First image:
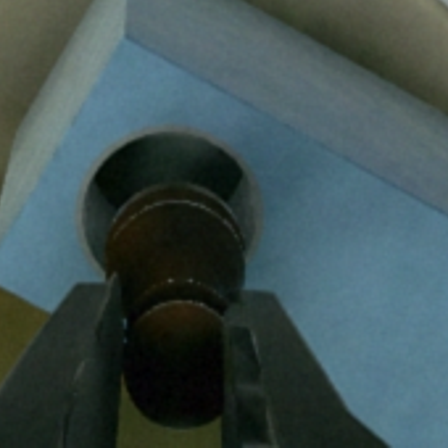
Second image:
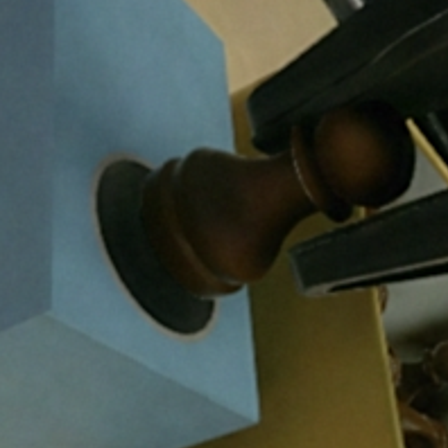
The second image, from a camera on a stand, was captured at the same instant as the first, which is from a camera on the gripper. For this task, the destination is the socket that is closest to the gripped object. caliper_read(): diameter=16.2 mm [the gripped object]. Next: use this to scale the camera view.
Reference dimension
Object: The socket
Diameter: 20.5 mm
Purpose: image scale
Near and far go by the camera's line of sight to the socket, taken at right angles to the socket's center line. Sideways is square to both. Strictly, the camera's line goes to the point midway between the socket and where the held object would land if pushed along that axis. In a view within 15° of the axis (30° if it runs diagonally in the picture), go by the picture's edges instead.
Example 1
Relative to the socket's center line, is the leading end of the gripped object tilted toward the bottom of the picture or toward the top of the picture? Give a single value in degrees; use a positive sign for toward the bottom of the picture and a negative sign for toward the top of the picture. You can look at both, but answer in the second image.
+1
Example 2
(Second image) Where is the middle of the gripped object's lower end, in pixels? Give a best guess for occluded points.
(182, 236)
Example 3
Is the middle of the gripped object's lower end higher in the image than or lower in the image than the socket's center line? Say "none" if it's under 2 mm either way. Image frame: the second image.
none
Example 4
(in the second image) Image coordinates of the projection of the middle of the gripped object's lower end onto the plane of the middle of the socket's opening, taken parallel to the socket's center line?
(170, 242)
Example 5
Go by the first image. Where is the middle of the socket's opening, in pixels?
(169, 216)
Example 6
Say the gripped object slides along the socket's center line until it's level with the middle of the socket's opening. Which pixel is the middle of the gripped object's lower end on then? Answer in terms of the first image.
(174, 235)
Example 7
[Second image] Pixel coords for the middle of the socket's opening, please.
(160, 247)
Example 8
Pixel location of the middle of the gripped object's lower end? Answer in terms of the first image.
(174, 242)
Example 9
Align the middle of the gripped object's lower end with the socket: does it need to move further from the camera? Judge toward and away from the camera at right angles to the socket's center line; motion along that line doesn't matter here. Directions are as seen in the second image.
no
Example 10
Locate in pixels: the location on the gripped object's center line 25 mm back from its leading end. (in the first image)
(181, 372)
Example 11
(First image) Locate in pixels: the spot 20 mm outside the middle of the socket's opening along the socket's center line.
(172, 311)
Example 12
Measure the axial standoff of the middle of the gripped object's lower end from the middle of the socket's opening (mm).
2 mm
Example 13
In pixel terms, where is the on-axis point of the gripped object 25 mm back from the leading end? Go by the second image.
(379, 145)
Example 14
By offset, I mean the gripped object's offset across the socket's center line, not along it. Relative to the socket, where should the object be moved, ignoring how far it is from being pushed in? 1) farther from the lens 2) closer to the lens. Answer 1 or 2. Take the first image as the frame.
2
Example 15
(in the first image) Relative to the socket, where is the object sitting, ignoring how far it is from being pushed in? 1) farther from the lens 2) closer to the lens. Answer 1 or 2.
1
